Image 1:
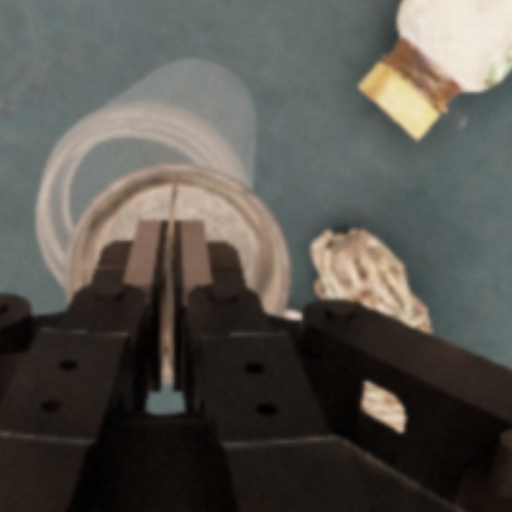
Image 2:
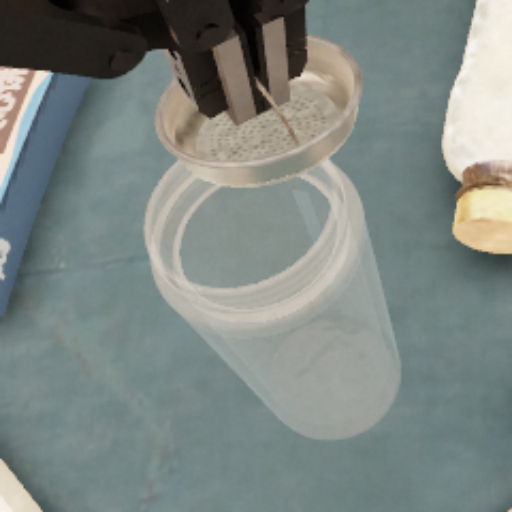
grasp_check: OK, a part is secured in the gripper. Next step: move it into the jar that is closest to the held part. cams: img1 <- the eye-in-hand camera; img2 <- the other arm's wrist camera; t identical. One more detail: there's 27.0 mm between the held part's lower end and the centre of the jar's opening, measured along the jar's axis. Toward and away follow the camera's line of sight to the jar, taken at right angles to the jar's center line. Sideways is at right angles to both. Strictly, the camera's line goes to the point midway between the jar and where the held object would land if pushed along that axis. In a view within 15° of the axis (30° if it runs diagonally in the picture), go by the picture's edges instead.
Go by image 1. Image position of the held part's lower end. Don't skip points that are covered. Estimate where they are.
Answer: (177, 264)
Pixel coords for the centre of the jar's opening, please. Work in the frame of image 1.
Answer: (132, 229)
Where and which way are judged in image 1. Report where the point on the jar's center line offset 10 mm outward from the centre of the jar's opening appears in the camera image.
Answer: (126, 240)
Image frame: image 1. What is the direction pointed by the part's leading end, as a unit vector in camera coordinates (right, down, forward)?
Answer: [-0.01, -0.07, 1.00]
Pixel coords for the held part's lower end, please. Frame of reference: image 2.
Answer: (267, 131)
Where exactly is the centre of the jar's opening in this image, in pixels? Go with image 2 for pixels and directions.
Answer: (238, 206)
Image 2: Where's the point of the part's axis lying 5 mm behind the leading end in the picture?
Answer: (264, 119)
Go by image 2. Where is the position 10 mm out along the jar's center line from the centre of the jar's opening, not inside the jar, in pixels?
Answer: (230, 191)
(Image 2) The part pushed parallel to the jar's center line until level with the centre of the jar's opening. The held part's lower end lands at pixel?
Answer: (286, 177)
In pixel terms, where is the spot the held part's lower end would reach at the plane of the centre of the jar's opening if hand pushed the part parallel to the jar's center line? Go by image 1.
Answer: (188, 230)
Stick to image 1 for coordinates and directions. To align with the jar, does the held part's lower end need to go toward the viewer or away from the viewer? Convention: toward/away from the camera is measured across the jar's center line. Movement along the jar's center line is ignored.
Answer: away
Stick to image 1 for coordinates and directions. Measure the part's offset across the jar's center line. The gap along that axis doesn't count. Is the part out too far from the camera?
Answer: No
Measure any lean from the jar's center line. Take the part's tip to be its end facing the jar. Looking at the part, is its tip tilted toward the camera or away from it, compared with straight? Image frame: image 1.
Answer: away
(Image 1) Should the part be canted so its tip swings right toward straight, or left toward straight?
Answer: Right
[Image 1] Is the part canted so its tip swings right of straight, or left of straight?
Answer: Left
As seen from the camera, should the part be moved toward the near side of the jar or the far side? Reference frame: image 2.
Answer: near
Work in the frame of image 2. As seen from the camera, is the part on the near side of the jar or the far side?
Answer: far
